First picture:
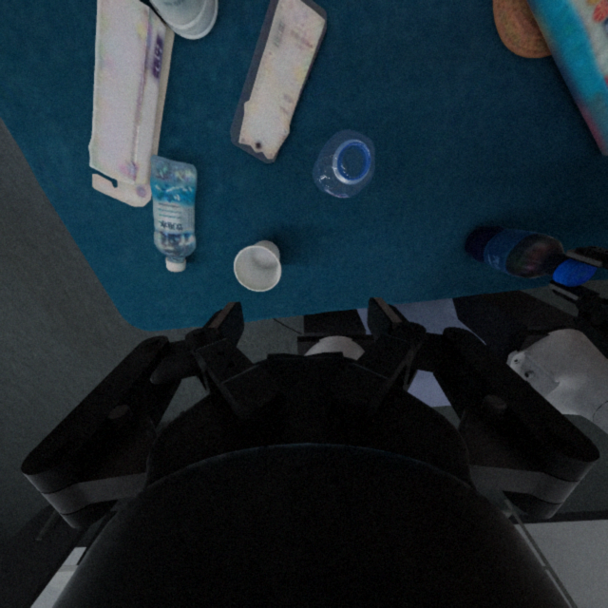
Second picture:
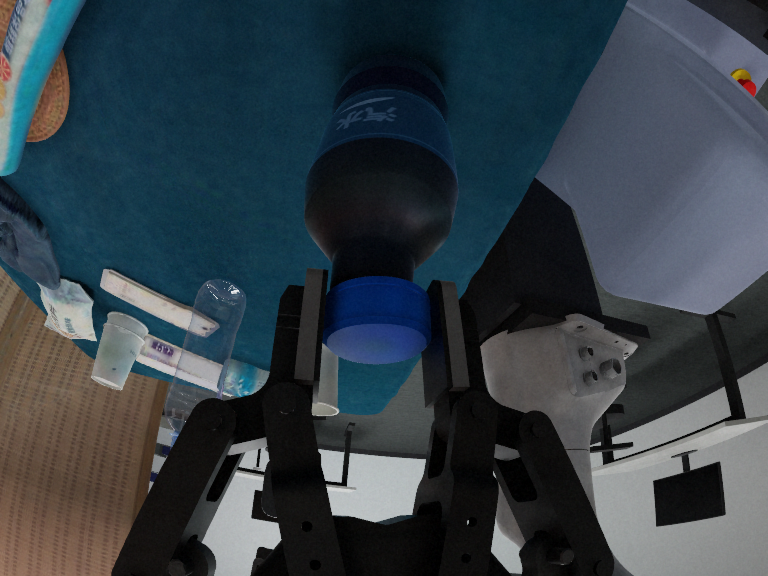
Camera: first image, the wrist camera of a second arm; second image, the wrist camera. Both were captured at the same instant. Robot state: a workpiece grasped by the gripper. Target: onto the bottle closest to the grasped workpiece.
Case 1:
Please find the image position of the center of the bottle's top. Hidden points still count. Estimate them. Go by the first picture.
[564, 267]
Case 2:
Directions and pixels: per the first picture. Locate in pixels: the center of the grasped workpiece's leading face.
[568, 269]
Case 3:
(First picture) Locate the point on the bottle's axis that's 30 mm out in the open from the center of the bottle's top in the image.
[593, 276]
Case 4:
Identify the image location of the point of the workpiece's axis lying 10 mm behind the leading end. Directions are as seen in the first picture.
[577, 273]
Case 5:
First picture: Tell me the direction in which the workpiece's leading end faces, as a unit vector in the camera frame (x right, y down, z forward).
[-0.03, -0.54, 0.84]
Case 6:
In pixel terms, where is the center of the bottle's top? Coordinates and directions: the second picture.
[370, 298]
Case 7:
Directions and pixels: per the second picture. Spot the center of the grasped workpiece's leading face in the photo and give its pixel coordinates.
[377, 304]
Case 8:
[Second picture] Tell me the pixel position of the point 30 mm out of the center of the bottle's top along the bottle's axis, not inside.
[362, 383]
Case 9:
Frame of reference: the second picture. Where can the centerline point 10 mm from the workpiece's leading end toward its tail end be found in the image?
[377, 331]
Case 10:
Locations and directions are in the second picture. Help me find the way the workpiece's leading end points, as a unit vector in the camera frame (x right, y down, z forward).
[-0.02, -0.83, 0.56]
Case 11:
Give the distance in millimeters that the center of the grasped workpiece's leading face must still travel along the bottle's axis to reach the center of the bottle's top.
3.3 mm
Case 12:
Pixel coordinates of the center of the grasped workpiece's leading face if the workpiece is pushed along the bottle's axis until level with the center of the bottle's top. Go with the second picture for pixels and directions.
[377, 296]
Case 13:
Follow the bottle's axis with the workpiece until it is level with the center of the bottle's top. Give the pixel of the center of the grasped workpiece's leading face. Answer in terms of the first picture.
[565, 268]
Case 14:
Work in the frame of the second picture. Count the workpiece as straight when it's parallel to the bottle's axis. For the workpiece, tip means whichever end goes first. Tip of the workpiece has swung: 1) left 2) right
1
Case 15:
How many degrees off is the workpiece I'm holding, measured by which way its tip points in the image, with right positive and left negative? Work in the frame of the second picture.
-5°
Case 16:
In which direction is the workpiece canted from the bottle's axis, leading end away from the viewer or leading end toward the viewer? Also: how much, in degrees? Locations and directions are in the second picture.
away, 1°
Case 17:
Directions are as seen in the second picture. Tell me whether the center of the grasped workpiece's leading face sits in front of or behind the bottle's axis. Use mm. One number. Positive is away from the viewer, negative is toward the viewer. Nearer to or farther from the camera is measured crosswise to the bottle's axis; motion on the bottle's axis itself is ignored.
-2.0
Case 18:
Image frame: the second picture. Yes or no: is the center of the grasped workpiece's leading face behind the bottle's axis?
no
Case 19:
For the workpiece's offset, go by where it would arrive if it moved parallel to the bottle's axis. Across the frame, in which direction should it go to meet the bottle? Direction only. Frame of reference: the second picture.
left
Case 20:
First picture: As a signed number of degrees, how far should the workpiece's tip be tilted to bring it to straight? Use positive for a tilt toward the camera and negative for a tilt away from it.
-3°
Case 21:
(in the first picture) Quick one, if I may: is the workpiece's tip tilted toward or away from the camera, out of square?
Toward
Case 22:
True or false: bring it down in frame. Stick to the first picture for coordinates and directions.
False
